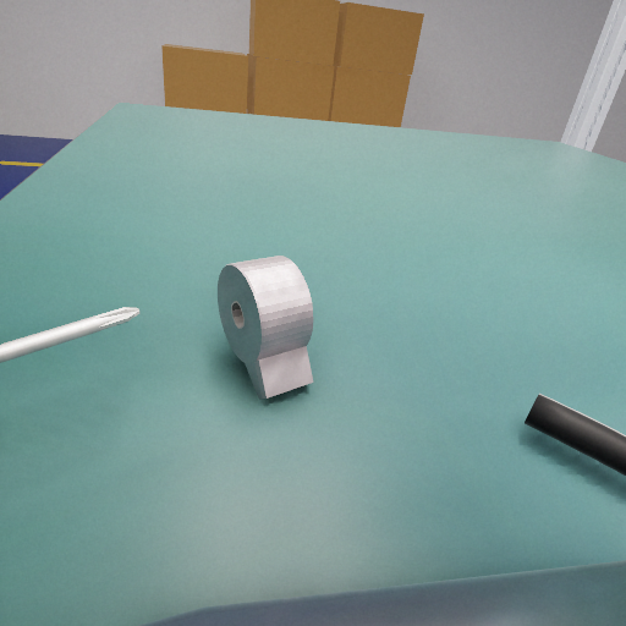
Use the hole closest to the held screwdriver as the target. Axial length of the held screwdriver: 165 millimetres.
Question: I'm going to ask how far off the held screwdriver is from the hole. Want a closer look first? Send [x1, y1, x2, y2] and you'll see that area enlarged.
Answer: [0, 140, 340, 480]
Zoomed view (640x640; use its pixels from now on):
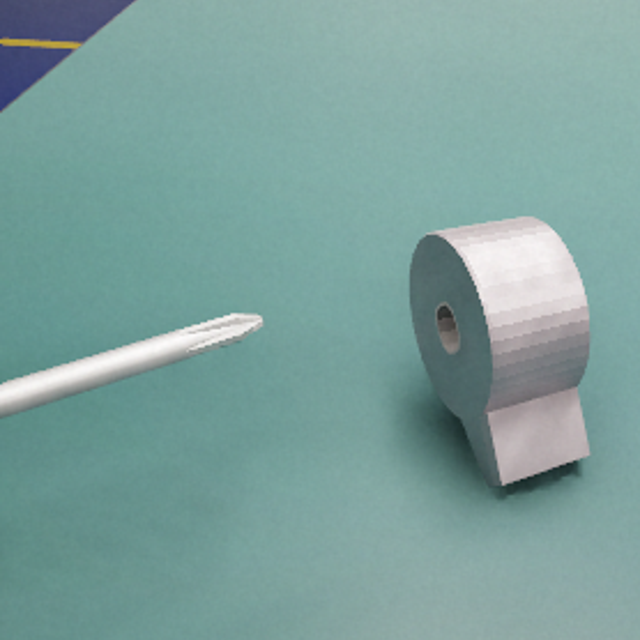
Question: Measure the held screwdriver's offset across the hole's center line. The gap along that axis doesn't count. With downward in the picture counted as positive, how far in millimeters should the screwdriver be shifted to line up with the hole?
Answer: +7.4 mm
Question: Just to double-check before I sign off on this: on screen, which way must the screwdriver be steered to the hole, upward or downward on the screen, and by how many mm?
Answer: Downward, 7.4 mm
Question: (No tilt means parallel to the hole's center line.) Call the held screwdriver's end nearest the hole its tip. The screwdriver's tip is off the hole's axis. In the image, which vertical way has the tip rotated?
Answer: Up
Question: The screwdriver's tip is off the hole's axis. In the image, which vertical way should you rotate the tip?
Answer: Down
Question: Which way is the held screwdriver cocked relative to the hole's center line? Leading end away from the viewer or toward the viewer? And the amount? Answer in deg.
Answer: away, 3 deg
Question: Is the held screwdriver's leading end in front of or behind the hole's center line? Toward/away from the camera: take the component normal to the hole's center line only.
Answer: in front
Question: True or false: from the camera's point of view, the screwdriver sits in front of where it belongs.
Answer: True
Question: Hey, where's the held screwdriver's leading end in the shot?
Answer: (261, 320)
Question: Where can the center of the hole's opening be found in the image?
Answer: (447, 328)
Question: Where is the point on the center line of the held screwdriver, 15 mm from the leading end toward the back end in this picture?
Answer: (152, 354)
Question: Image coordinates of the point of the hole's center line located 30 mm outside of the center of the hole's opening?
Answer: (267, 369)
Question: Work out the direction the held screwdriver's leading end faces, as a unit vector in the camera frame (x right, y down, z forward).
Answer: [0.77, -0.31, 0.56]
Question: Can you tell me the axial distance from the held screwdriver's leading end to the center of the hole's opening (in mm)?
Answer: 30.4 mm
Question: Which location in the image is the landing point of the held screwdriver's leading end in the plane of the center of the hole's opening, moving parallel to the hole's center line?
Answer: (452, 282)
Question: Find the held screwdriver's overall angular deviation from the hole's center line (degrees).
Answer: 7 deg
